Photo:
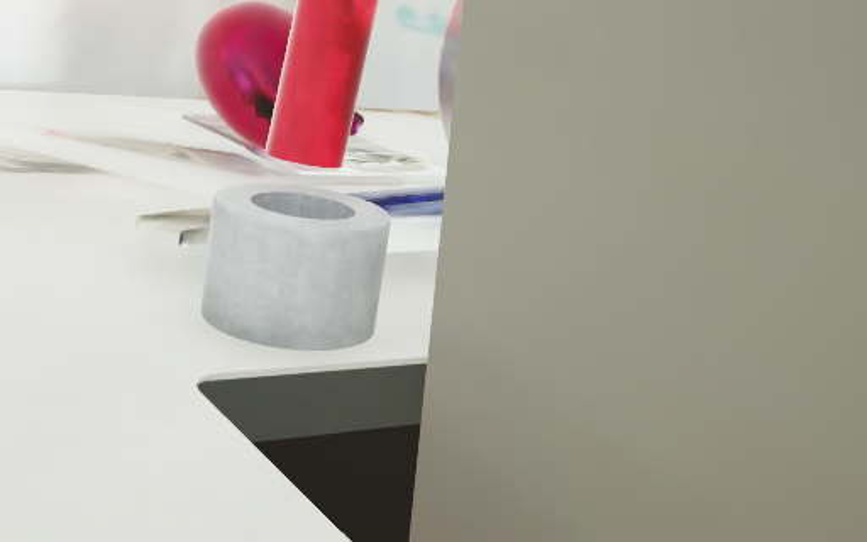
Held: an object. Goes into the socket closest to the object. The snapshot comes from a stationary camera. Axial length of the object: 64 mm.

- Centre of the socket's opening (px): (303, 205)
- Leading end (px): (302, 162)
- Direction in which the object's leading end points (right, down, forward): [-0.27, 0.94, 0.19]
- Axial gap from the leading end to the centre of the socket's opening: 7 mm
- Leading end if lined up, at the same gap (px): (308, 166)
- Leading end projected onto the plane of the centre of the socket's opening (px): (297, 200)
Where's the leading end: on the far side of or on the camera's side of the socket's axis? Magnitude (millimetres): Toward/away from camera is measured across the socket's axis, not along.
3 mm to the far side
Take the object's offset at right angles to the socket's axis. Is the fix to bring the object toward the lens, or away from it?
Toward the lens, 3 mm.
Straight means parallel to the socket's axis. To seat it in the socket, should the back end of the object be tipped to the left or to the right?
left
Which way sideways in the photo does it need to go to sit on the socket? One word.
right
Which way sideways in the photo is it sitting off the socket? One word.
left
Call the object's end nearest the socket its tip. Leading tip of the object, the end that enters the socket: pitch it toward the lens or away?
Away
